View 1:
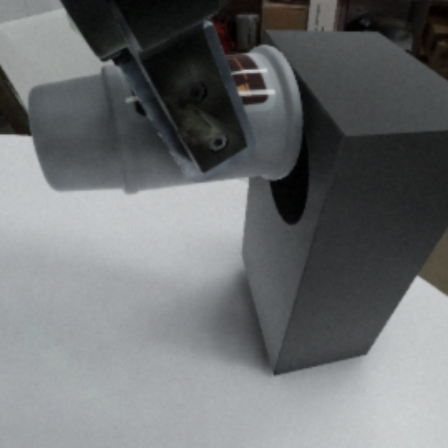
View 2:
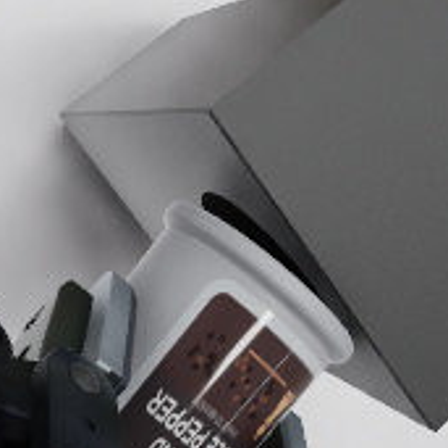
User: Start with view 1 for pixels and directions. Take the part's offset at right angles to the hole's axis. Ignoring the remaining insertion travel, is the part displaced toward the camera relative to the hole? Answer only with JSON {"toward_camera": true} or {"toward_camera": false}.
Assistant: {"toward_camera": true}
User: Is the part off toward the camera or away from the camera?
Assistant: toward the camera
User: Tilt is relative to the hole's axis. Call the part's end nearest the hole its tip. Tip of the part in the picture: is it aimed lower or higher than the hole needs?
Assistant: higher
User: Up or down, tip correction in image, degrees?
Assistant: Down 4.9°
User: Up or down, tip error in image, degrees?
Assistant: Up 4.9°
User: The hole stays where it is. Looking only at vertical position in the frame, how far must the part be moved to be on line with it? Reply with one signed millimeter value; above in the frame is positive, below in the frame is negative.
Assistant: -17.0 mm
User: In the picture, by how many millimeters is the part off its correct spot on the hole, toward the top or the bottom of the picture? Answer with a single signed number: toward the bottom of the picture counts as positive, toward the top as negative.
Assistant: -17.0 mm
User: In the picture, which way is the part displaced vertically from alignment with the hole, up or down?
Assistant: Up
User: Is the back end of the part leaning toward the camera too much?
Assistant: Yes
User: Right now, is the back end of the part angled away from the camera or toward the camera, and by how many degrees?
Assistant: Toward the camera, 8.3 degrees
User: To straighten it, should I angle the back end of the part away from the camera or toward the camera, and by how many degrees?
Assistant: Away from the camera, 8.3 degrees
